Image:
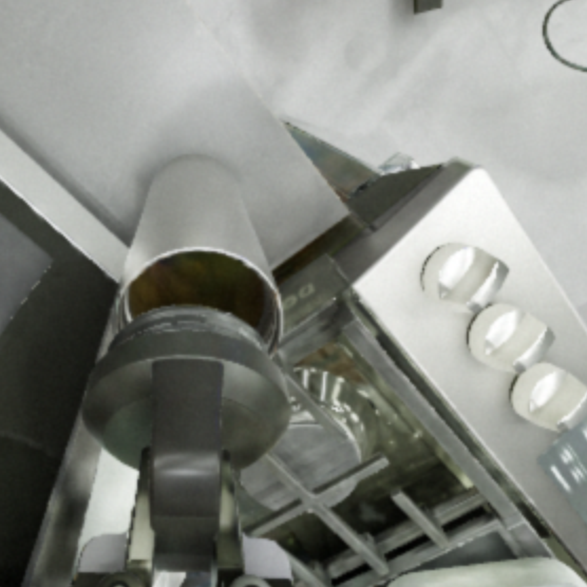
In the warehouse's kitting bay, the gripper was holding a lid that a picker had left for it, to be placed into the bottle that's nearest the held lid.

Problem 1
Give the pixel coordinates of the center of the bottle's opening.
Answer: (197, 326)

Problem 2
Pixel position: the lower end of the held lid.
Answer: (187, 354)

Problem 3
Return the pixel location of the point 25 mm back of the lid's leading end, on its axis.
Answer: (186, 410)

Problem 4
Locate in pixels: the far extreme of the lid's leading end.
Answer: (188, 397)

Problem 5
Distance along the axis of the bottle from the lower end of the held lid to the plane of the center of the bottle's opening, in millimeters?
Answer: 9.0 mm

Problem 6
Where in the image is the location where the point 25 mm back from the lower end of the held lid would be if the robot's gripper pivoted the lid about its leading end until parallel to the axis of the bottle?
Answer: (187, 398)

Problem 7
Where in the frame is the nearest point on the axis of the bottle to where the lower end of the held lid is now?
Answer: (198, 338)

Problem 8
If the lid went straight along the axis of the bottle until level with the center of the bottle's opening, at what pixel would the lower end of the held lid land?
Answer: (187, 341)

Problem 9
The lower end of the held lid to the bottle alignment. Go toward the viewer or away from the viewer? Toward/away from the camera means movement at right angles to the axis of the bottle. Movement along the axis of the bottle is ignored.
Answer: toward

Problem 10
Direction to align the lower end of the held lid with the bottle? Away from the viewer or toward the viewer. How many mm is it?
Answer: 7.7 mm toward

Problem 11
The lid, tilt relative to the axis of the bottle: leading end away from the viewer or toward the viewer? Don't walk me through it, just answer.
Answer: toward

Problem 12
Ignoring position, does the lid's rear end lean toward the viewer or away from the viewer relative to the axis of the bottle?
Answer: away

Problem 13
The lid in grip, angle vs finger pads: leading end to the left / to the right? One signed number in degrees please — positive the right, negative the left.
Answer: 0
